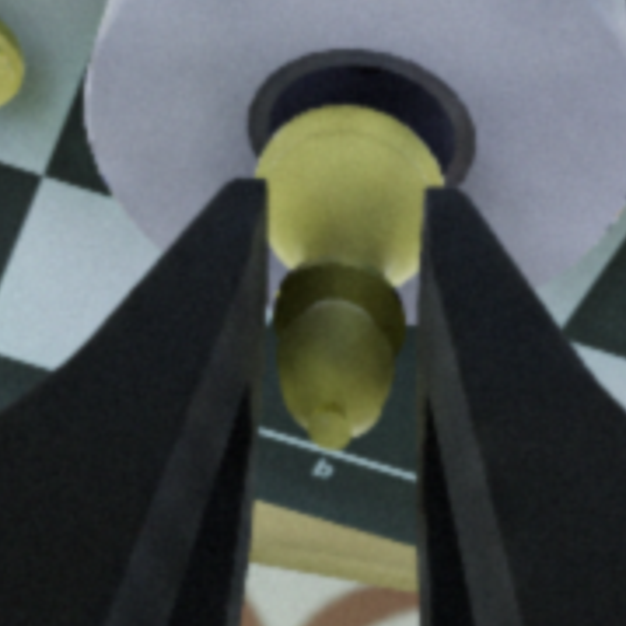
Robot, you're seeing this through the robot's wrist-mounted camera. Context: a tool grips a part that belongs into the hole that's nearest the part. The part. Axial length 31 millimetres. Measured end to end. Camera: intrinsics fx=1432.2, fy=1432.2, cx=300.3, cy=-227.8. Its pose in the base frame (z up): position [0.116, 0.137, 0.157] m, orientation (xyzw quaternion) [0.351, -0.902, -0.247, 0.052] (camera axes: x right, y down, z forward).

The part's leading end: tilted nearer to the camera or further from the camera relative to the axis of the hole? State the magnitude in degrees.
further, 18 deg

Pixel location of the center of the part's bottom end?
(350, 189)

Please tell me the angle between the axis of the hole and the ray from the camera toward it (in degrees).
43 deg

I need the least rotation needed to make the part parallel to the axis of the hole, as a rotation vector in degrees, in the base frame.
[-14, -10, 0]

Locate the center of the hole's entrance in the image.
(361, 136)

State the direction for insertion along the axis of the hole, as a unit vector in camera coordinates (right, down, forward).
[0.08, -0.48, 0.87]

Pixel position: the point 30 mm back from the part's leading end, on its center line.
(342, 405)

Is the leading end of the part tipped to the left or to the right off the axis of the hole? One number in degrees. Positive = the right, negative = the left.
-1

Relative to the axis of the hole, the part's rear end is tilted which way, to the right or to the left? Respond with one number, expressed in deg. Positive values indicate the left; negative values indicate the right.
-1

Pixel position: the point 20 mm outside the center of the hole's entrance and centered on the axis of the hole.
(350, 313)

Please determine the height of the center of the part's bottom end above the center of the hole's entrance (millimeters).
6.9 mm

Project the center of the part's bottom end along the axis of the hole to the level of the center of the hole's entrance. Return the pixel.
(354, 134)

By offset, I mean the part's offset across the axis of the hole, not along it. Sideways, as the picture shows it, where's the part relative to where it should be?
Too far left

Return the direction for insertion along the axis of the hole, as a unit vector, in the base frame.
[0.00, 0.00, -1.00]
